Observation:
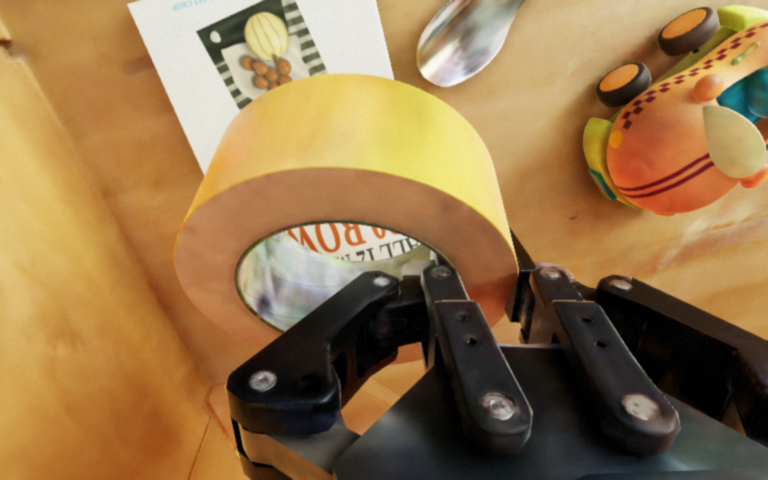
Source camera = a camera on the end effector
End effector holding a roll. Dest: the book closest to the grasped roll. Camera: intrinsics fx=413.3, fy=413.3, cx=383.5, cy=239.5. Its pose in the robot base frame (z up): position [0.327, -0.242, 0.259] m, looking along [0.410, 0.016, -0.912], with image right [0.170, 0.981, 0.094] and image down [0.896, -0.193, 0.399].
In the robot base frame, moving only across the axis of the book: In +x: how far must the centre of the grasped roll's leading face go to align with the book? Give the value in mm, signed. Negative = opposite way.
-11.0

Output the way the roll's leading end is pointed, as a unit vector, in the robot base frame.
[-0.40, 0.18, -0.90]

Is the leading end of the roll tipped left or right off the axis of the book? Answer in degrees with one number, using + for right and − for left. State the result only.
6

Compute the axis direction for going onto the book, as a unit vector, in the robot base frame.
[0.00, 0.00, -1.00]

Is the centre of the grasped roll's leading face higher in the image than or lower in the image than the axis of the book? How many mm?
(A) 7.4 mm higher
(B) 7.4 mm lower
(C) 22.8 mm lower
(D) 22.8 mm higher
B

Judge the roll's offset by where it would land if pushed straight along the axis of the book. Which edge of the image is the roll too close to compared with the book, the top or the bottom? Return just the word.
bottom

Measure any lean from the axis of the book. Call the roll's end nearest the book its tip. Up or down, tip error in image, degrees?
Up 25°
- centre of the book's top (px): [310, 165]
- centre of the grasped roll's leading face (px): [356, 205]
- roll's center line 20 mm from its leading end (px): [352, 241]
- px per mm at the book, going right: 2.0
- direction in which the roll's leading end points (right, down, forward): [0.03, -0.76, 0.65]

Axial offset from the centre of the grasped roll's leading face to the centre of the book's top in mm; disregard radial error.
Unclear when looking along the axis: about 38 to 61 mm. A look from the side would help.
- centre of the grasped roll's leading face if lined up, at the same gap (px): [302, 190]
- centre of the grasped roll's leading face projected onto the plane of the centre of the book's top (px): [353, 178]
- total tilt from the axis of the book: 26°
